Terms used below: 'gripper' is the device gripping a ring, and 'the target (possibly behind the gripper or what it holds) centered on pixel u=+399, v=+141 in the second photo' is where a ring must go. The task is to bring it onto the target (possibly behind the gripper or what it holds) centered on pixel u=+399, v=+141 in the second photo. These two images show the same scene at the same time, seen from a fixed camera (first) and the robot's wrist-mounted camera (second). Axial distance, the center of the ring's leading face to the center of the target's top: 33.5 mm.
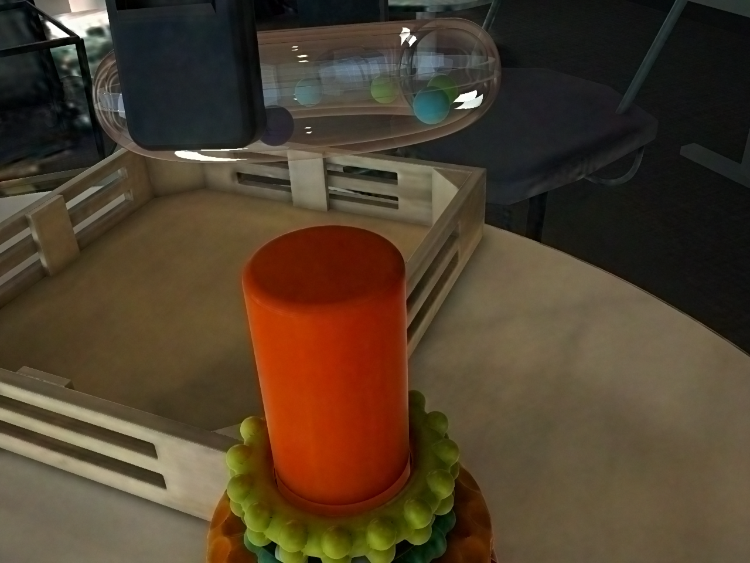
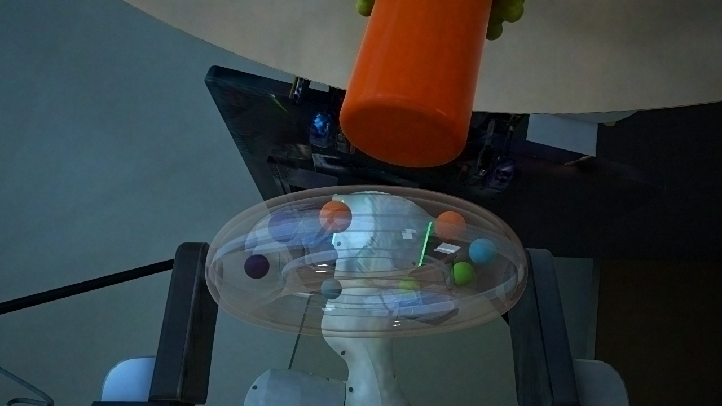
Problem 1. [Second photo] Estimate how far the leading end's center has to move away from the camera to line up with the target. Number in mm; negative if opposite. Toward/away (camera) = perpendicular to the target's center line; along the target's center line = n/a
0.2
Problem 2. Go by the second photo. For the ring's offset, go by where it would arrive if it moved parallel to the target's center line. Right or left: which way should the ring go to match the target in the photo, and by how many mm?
Right, 2.3 mm
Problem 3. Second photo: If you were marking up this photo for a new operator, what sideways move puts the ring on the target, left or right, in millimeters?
Right, 2.3 mm
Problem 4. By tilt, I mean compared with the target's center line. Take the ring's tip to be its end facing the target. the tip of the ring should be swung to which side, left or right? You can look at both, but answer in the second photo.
right
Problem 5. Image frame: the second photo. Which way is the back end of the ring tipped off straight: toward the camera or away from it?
The back end is tipped toward the camera.
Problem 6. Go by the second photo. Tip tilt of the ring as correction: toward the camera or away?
As correction, the tip should be tilted 5° toward the camera.
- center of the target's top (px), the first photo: [322, 260]
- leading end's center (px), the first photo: [306, 134]
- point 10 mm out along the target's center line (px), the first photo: [319, 224]
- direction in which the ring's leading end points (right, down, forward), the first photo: [0.07, 0.94, 0.32]
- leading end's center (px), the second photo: [365, 240]
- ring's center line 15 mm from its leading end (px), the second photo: [366, 292]
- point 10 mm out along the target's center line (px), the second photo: [391, 169]
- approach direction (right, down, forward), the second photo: [0.24, -0.91, 0.34]
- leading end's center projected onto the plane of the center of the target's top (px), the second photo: [391, 139]
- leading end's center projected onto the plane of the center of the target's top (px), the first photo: [319, 265]
